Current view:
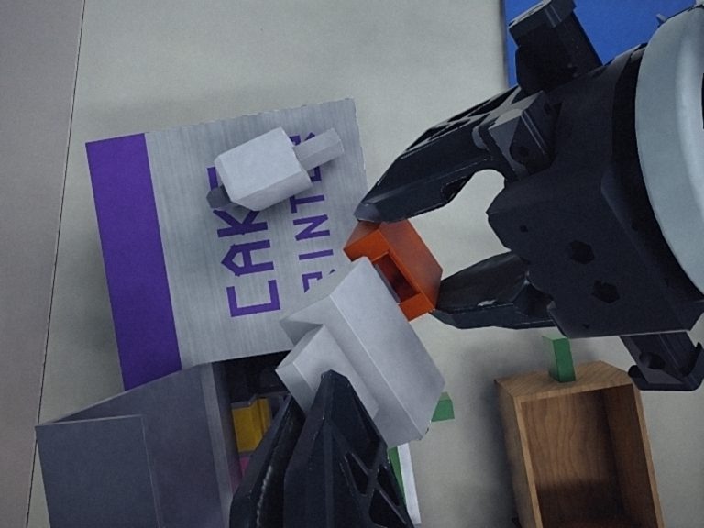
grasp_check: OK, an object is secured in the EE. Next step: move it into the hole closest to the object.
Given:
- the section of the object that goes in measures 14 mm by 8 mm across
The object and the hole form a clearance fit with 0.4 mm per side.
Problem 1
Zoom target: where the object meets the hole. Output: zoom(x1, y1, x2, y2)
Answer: zoom(280, 220, 480, 420)
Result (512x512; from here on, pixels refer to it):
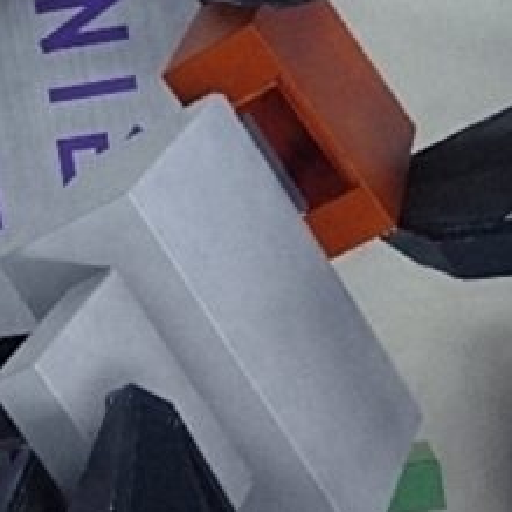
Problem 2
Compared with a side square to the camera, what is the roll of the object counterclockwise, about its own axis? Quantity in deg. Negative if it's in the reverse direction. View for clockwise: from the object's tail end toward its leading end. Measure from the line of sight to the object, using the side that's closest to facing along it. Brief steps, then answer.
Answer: Across its leading end, its midline runs from [231, 119] to [286, 205]
Square to the camera, that would run from [218, 131] to [300, 194]
So it's rolled about 24° clockwise
Answer: -24
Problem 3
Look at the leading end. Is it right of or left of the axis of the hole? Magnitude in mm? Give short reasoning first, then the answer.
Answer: Leading end at [259, 162], hole at [279, 151]
Gap along the axis ≈ 3.9 mm
Pushed straight in, it lands at [265, 147]
Its miss has a component of 14.7 px left
Scale that way ≈ 8.14 px/mm
Offset = 14.7 / 8.14 = 1.8 mm
Answer: 1.8 mm left
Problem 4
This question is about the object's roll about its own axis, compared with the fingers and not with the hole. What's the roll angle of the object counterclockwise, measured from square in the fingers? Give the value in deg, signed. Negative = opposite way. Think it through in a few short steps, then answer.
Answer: Across its leading end, its midline runs from [231, 119] to [286, 205]
Square in the fingers, that would run from [227, 122] to [290, 203]
So it's rolled about 6° clockwise
Answer: -6
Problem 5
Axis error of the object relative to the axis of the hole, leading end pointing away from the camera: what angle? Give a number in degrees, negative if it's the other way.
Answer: 1
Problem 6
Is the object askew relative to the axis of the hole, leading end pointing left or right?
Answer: right
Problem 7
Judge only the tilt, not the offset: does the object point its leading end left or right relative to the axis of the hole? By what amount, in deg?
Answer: 8° right
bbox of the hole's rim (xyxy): [208, 81, 350, 218]
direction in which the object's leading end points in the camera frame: [0.35, -0.38, 0.85]
